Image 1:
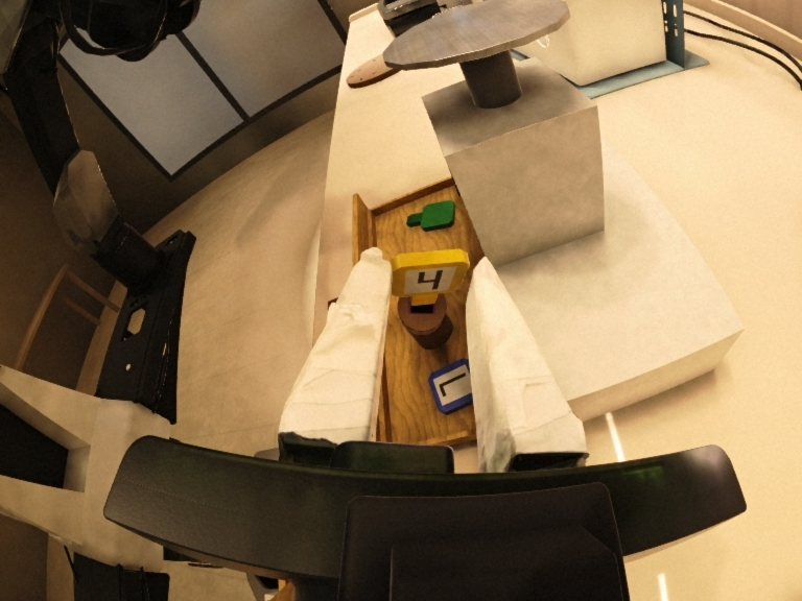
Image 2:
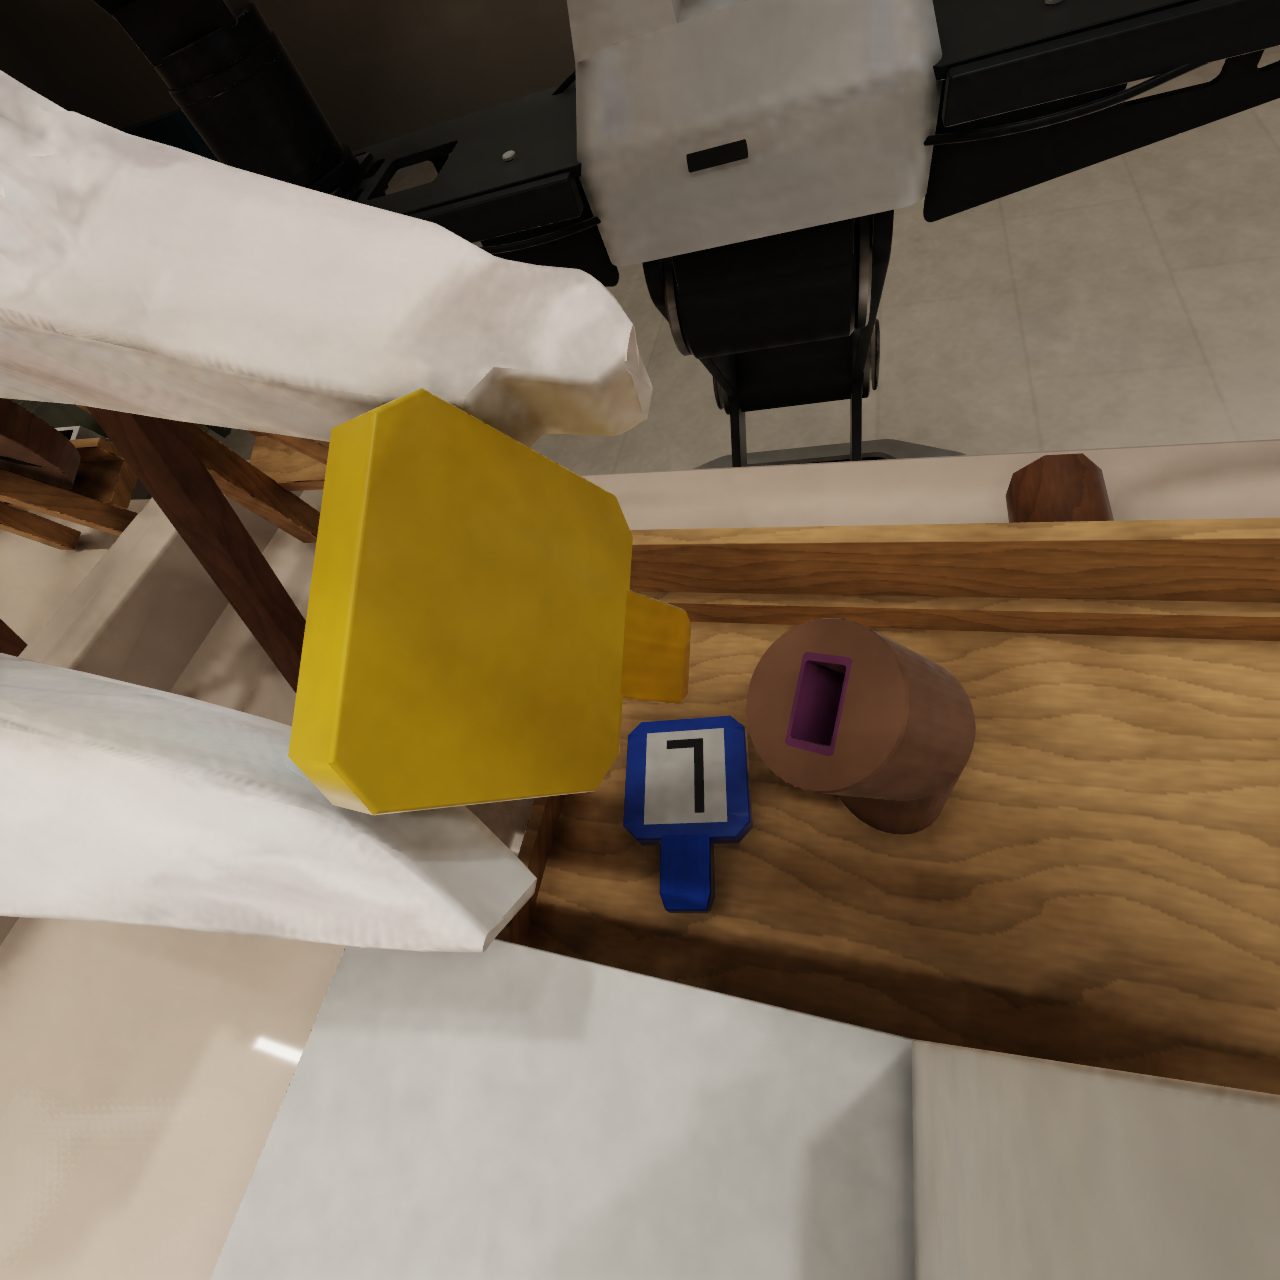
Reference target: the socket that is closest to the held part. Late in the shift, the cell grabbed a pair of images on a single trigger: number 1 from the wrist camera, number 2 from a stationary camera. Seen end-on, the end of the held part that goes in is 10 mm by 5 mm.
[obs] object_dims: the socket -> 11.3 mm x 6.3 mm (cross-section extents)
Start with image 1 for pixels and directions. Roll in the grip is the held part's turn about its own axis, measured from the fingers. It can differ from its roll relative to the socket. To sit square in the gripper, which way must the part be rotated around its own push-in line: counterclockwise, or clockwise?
It must be rotated clockwise, by 10 degrees.
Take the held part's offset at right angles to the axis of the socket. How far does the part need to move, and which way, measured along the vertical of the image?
2 mm toward the top
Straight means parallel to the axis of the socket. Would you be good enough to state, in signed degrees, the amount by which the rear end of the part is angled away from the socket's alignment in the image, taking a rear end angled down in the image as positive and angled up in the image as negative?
-12°
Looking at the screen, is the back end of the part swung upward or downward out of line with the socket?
upward
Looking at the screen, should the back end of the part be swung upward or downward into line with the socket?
downward
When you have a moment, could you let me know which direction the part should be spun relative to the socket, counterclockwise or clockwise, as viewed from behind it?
Clockwise
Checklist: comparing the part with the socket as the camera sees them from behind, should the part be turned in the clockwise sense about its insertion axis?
Yes
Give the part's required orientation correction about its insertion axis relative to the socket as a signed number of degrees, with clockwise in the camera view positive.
9°
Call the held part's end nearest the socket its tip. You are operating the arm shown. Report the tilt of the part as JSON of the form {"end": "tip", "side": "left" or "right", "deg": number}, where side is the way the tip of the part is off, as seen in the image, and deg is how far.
{"end": "tip", "side": "left", "deg": 4}
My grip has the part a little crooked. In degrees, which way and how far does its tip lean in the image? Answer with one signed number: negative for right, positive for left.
4°
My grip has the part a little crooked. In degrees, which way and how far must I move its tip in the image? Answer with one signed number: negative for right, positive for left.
-4°
